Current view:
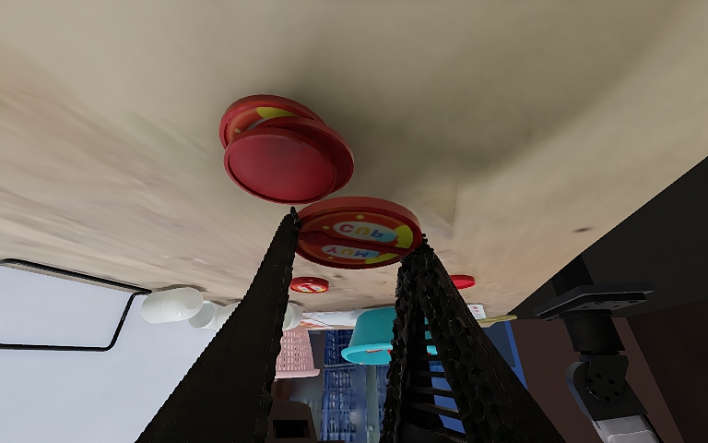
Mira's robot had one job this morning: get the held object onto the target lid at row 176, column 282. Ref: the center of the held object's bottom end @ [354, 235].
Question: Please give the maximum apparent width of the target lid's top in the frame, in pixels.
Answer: 114

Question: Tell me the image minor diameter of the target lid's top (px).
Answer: 67

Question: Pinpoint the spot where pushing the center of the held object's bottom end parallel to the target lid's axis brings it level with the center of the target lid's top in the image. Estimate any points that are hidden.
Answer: [355, 169]

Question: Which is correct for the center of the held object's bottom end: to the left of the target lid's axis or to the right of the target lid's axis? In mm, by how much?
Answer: 32.4 mm right

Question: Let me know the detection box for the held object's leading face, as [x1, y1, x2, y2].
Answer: [289, 196, 421, 261]

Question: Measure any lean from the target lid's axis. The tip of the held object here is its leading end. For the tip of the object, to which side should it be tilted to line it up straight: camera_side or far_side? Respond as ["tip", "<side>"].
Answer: ["tip", "camera_side"]

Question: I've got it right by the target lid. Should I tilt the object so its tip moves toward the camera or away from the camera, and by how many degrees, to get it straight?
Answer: Tip toward the camera, 3°

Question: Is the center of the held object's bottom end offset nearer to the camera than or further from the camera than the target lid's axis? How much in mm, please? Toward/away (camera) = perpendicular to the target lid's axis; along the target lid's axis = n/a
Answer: 10.9 mm nearer

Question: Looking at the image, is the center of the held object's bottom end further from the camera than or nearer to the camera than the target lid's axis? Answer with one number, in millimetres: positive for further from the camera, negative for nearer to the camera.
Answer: -10.9

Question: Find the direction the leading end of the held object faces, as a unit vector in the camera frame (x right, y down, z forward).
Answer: [0.00, -0.85, 0.53]

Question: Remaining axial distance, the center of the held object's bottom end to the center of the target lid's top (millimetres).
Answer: 32.5 mm

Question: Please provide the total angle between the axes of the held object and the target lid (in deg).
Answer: 3
